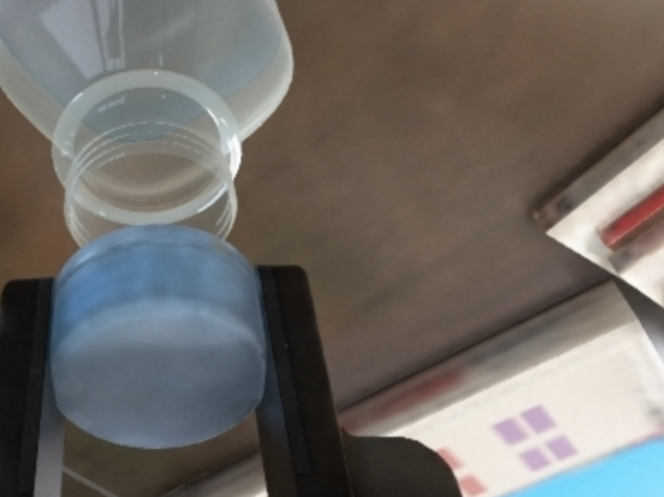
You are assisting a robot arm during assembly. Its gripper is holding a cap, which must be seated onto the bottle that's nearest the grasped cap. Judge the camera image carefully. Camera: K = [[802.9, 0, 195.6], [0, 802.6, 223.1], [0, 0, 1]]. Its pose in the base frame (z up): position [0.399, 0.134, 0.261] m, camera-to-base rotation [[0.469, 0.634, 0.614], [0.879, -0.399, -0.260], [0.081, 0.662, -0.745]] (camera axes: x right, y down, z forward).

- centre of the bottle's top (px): x=151, y=216
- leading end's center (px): x=157, y=302
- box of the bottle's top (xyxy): [65, 146, 237, 276]
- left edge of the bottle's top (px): x=64, y=221
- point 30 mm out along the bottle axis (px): x=160, y=370
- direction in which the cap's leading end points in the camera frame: [-0.06, -0.63, 0.78]
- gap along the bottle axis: 12.7 mm
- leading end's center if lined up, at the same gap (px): x=155, y=273
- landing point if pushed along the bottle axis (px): x=153, y=244

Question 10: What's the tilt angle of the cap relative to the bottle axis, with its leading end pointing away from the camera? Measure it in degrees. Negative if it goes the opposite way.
3

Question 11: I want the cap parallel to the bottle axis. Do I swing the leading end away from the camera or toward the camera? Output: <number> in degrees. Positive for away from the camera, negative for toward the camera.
-3

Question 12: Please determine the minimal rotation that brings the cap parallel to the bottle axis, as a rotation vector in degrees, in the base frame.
[0, 3, 0]

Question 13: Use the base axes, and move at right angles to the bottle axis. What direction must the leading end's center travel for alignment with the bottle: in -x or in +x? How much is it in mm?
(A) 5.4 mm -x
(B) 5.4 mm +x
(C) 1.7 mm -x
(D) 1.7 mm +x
A

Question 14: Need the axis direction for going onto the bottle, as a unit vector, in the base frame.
[0.00, 0.00, -1.00]

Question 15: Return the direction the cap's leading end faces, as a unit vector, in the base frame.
[0.05, 0.00, -1.00]

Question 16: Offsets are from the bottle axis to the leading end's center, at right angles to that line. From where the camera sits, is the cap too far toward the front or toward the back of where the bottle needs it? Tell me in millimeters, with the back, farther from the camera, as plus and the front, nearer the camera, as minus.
+6.0 mm

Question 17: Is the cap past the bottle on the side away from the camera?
Yes

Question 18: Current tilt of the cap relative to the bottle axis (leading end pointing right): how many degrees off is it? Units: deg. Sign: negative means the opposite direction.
1
